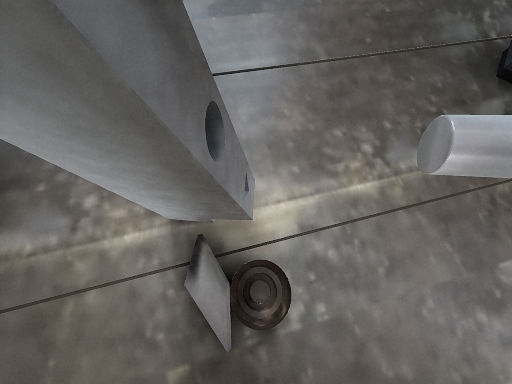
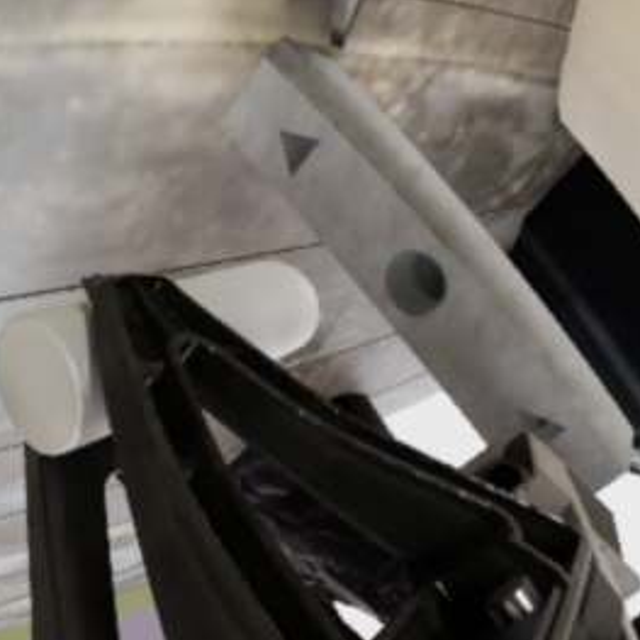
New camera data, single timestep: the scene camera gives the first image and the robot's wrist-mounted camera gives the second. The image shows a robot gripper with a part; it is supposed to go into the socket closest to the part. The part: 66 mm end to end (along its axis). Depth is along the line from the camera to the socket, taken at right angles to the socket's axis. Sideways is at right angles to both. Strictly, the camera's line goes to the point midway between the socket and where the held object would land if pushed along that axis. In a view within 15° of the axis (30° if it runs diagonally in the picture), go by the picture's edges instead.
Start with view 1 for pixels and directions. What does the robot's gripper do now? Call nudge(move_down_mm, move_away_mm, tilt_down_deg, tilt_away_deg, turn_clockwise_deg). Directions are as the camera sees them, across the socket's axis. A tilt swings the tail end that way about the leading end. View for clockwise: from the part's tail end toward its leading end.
nudge(-5.6, -4.6, -4, 5, 0)

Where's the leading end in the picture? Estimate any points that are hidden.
(431, 146)

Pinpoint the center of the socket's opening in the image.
(216, 133)

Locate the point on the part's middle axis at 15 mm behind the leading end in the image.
(485, 148)

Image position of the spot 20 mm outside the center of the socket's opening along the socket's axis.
(272, 132)

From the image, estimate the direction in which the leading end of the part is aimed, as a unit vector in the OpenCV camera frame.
[-0.97, -0.10, 0.21]

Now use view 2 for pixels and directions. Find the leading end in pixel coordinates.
(278, 305)

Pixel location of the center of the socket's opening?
(414, 282)

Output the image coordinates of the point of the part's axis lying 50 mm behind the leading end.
(120, 356)

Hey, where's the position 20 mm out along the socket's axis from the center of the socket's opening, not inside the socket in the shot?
(389, 293)

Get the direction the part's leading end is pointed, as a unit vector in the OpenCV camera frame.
[0.55, -0.05, 0.83]

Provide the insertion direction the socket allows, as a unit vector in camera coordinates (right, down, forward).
[0.64, -0.09, 0.76]

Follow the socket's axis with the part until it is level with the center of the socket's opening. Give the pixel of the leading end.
(406, 261)

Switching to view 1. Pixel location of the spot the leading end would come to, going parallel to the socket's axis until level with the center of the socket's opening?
(221, 149)

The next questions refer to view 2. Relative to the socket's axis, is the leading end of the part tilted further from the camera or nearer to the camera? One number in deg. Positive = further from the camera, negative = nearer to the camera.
6

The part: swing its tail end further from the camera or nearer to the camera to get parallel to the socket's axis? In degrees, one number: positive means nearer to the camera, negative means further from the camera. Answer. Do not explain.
-6
